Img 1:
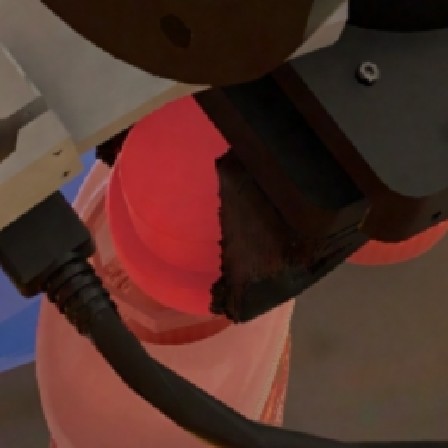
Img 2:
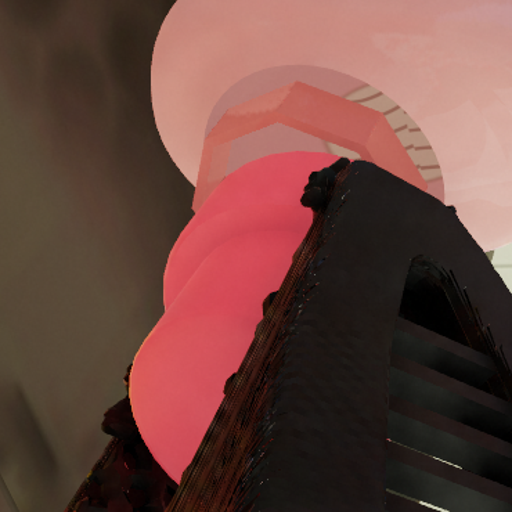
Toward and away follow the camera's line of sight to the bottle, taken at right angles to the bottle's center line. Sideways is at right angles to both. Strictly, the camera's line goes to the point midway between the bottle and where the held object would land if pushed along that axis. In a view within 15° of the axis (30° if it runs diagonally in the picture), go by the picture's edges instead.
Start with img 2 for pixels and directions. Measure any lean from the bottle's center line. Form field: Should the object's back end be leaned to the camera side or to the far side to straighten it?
The back end should be leaned 5° to the far side.

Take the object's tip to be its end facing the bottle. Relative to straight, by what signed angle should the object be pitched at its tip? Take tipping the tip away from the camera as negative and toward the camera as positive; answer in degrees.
+5°

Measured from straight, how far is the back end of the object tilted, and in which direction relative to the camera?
5°, toward the camera

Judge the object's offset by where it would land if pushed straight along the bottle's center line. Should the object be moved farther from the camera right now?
No

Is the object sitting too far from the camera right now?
Yes

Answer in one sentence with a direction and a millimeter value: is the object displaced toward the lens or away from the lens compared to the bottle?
It is displaced 4 mm away from the lens.

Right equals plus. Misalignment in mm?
7 mm

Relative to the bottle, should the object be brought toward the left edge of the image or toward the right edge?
It should be brought toward the left edge.
